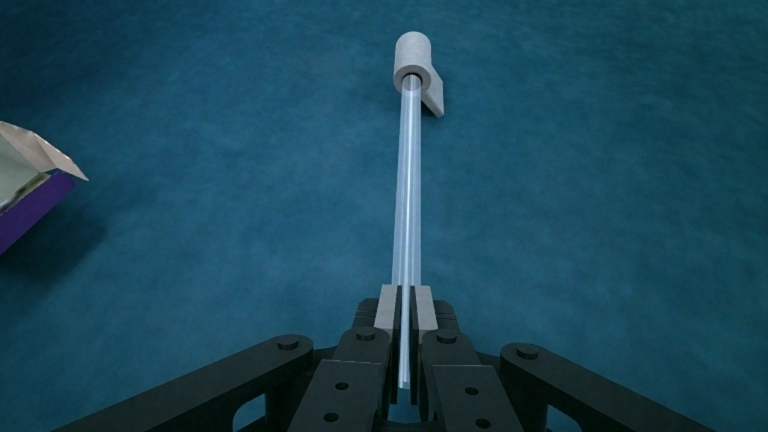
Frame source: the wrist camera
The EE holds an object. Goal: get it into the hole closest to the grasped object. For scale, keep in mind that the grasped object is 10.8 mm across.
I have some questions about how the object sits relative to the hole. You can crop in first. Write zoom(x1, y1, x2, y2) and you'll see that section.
zoom(360, 40, 460, 140)
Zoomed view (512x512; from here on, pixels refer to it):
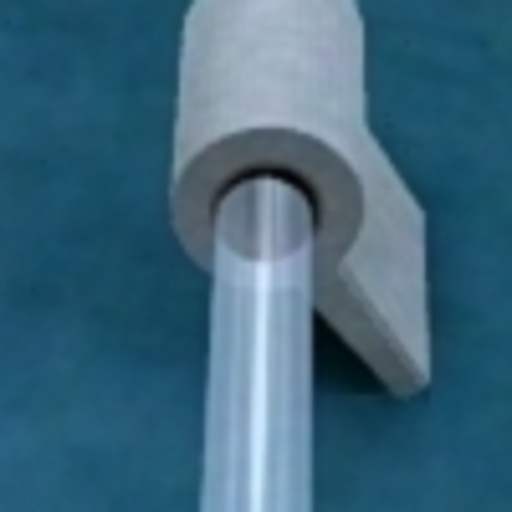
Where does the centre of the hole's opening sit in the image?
(267, 210)
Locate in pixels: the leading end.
(264, 221)
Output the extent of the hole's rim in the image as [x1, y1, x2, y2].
[217, 167, 317, 253]
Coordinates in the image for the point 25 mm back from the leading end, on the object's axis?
(260, 344)
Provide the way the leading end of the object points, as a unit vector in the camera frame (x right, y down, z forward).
[0.06, -0.73, 0.68]
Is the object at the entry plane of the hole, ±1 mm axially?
Yes
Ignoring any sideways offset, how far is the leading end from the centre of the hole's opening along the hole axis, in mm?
0 mm
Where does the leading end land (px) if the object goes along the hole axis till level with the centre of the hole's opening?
(264, 218)
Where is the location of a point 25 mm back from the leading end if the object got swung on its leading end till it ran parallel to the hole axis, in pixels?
(259, 360)
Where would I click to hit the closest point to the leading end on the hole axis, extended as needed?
(267, 213)
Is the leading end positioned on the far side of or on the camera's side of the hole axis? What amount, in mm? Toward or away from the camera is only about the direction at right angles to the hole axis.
1 mm to the far side
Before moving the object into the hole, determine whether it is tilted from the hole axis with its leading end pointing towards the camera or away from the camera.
Away
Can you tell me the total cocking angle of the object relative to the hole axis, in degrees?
4.7
